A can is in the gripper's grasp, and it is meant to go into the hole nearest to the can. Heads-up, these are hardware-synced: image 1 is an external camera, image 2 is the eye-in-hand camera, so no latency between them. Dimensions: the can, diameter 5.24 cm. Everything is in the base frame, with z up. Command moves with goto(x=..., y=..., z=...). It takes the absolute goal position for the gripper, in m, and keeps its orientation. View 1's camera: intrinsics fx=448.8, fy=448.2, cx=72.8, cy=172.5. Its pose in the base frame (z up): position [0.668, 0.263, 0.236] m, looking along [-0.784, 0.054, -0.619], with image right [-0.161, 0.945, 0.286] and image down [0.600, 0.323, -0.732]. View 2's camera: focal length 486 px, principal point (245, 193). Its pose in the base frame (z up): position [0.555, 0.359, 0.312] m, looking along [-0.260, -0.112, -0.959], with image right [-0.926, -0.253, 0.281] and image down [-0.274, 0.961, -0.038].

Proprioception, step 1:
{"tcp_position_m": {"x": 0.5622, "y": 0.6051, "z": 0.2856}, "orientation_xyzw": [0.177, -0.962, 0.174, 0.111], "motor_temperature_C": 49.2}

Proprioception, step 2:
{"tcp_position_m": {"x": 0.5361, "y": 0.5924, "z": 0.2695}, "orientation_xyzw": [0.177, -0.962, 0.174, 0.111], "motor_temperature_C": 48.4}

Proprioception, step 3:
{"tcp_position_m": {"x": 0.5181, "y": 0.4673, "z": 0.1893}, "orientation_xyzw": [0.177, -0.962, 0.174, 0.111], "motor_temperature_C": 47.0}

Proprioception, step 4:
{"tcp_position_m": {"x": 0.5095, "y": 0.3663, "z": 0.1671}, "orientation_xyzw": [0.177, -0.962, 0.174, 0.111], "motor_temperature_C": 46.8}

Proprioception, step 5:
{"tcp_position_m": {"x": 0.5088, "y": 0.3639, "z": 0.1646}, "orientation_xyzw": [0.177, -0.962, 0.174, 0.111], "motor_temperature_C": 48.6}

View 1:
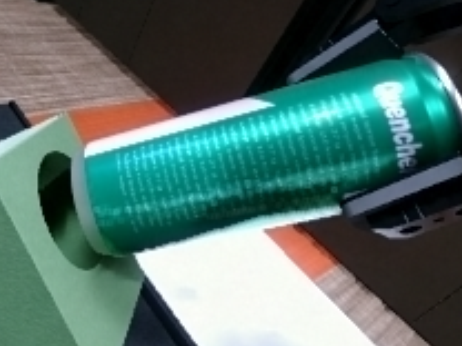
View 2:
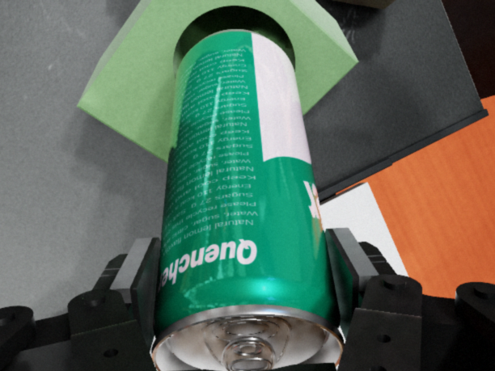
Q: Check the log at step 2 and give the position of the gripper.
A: {"x": 0.5361, "y": 0.5924, "z": 0.2695}

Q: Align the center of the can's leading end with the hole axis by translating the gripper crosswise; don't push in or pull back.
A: goto(x=0.5089, y=0.3642, z=0.1644)

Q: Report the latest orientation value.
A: [0.177, -0.962, 0.174, 0.111]
